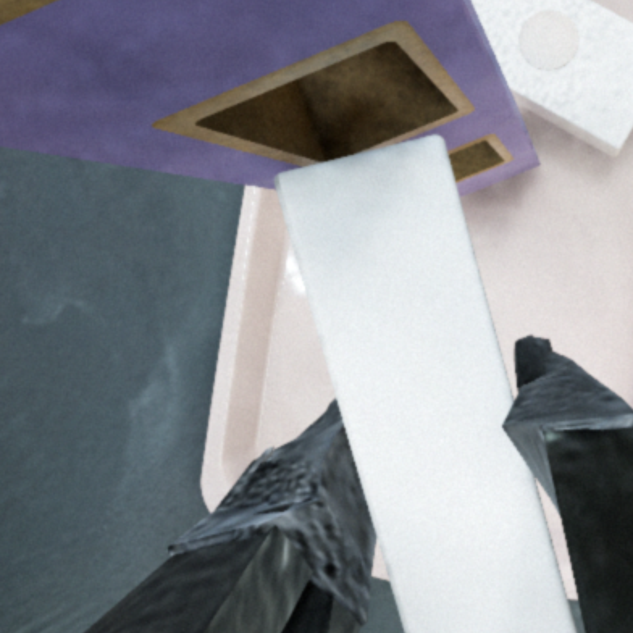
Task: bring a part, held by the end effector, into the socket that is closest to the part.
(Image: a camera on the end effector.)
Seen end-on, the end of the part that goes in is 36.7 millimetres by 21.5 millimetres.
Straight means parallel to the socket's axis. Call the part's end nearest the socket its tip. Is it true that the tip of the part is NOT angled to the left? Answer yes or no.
yes

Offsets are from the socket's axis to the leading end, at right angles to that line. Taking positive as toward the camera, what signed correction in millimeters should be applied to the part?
+6.9 mm

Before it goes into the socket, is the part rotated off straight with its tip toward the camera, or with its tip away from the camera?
It's rotated with its tip toward the camera.

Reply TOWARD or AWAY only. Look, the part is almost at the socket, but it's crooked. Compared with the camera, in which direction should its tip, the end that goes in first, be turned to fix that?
AWAY
